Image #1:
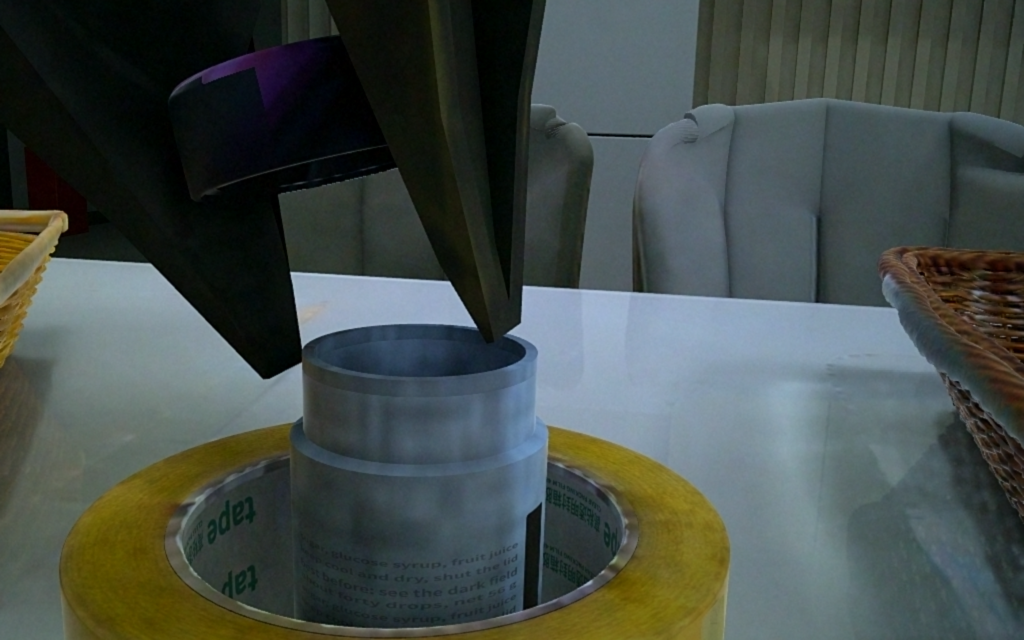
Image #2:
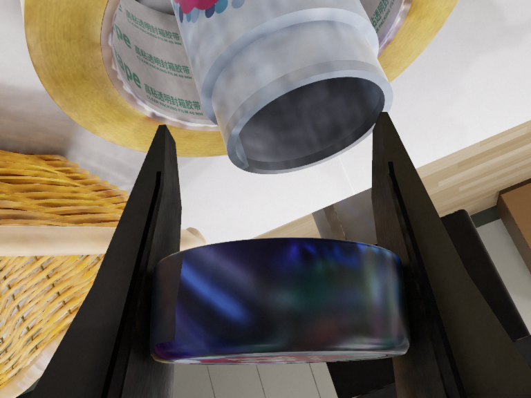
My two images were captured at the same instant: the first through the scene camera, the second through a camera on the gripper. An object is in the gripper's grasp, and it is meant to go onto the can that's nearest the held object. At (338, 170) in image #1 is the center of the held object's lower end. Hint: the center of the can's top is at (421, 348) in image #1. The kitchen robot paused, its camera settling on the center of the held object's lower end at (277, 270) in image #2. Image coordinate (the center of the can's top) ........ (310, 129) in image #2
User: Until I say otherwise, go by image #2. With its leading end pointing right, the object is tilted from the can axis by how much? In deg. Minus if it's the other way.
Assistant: 15.9

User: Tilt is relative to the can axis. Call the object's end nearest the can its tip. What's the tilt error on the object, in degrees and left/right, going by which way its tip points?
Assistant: 15.9° right

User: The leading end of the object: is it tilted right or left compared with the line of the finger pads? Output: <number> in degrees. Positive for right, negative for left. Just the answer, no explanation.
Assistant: 0.2
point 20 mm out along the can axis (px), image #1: (422, 231)
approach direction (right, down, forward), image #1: [-0.03, 0.98, 0.21]
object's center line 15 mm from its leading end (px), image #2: (279, 347)
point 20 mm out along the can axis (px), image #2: (341, 206)
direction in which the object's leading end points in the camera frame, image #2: [-0.03, -0.93, 0.36]
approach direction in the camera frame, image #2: [-0.29, -0.88, 0.38]
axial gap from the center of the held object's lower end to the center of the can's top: 29 mm
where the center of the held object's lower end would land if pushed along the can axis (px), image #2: (238, 151)
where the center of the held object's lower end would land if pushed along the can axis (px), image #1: (339, 335)

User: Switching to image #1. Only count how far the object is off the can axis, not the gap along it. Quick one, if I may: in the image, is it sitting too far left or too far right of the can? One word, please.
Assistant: left

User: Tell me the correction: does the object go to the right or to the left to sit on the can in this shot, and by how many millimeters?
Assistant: To the right, 14 millimeters
